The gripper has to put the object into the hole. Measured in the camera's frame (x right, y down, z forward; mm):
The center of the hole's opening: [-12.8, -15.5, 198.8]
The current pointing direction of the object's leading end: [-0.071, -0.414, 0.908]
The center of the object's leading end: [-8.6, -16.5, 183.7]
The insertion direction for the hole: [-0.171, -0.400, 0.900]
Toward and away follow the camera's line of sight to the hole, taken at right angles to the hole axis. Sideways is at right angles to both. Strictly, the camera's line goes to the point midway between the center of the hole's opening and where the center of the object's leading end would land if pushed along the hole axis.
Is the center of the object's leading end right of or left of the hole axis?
Right
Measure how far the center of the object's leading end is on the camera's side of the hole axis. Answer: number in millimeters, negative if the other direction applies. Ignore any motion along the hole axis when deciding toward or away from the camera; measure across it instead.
+6.1
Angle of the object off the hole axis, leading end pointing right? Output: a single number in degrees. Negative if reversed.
+6
